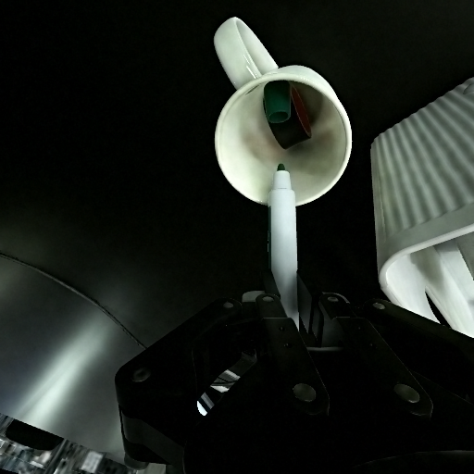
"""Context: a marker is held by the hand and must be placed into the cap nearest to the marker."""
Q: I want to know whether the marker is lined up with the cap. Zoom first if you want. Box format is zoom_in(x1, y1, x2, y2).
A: zoom_in(200, 60, 370, 230)
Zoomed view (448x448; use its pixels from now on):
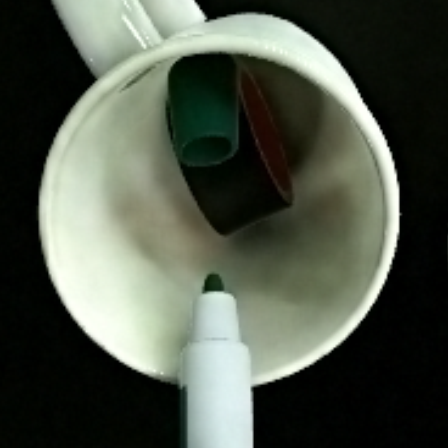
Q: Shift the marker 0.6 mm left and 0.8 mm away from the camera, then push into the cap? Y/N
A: No. Swing the marker's back end 5° away from the camera, pivoting on its leading end. Then make that move, and push it straight in.
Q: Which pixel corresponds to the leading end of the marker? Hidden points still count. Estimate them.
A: x=213, y=275
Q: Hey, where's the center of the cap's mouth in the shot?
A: x=206, y=150
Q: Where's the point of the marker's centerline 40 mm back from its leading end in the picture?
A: x=215, y=424
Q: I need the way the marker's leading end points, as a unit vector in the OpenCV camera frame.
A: [0.02, -0.98, 0.22]
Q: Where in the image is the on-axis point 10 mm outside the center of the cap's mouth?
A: x=207, y=186
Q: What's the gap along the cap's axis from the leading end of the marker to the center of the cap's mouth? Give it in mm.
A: 35.1 mm
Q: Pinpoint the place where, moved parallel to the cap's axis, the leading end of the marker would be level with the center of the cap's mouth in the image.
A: x=209, y=148
